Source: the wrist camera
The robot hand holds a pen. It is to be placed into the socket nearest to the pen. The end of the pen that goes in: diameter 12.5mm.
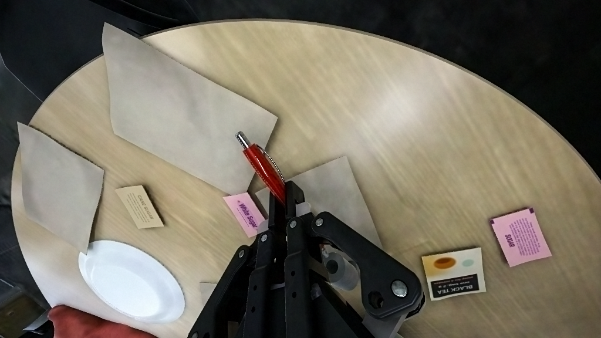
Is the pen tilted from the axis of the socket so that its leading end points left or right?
Right

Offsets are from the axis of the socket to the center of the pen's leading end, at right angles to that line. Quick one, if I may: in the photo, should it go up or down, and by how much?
Down, 4.5 mm

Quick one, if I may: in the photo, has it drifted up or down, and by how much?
Up, 4.5 mm

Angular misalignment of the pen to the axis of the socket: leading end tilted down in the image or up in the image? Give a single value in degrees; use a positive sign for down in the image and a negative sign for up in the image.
20

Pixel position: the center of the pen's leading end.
(327, 256)

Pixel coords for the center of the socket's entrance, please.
(331, 266)

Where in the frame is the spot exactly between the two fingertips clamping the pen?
(287, 191)

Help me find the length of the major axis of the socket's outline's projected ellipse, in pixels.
15 px

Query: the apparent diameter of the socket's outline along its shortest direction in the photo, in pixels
12 px

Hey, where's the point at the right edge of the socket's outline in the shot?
(338, 265)

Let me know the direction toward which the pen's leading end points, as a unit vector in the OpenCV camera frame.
[0.51, 0.80, 0.31]

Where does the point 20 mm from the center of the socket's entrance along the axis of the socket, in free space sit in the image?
(323, 260)

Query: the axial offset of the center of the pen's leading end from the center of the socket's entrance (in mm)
16.8 mm

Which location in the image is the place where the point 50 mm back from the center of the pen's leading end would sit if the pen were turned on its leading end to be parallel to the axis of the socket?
(300, 236)

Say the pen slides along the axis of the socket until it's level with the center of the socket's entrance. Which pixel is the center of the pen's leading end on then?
(334, 261)
